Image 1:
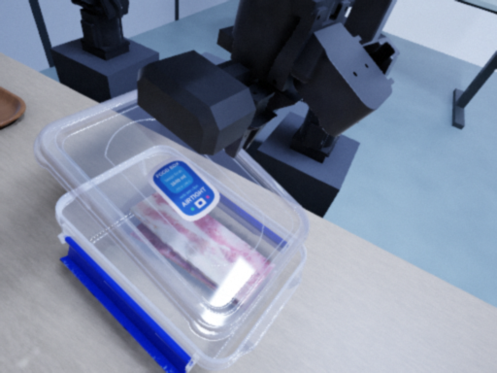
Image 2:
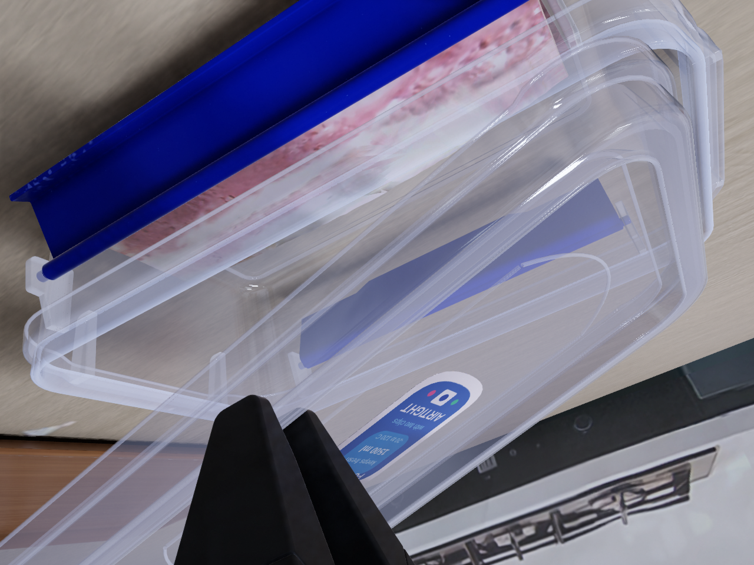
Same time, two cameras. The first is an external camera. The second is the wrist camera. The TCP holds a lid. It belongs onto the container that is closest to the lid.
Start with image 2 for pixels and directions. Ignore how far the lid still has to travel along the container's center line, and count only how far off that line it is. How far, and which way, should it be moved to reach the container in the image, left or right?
14.0 mm right

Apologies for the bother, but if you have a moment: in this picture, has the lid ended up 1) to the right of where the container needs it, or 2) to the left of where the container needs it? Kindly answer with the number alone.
2

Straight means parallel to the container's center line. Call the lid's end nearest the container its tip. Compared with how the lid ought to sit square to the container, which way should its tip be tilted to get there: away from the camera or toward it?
Toward it

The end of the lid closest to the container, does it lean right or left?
It leans left.

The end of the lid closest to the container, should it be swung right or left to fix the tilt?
It should be swung right.

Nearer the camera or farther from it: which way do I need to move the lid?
Farther from it.

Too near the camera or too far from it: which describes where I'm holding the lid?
Too near the camera.

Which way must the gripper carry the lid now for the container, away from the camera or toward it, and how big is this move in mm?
Away from the camera, 6.2 mm.
